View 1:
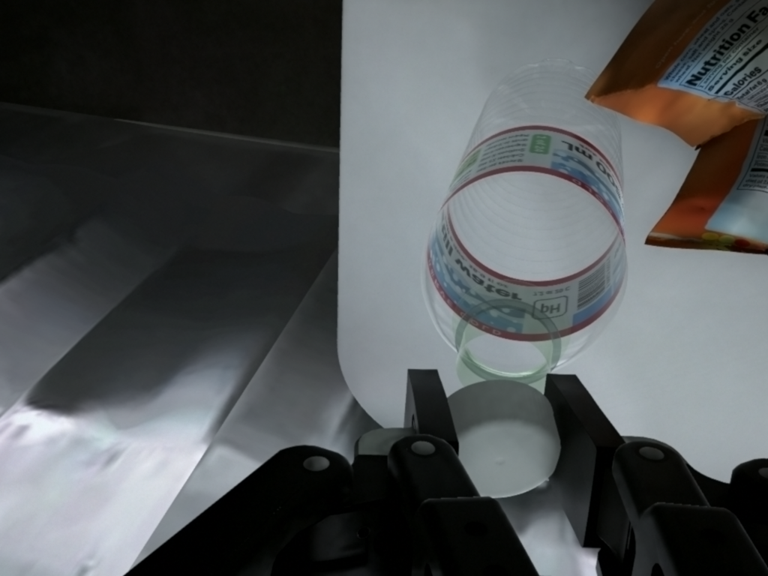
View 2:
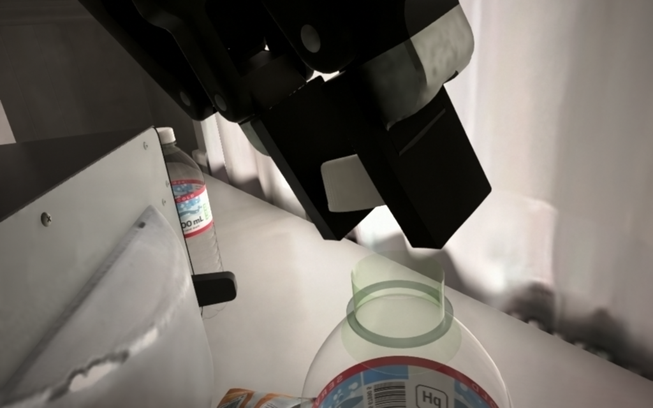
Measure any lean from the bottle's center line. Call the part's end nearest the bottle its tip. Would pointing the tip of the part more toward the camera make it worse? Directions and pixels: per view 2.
Yes
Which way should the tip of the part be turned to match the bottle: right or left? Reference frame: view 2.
Left
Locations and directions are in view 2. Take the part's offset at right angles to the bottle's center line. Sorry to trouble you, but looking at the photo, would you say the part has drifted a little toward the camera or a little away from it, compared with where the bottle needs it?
toward
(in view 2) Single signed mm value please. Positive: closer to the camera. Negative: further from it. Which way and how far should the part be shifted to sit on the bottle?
-1.5
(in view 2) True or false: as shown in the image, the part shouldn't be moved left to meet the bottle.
True
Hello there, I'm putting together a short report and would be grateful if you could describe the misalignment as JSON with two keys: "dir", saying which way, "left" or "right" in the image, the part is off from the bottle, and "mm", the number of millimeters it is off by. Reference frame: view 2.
{"dir": "left", "mm": 1.9}
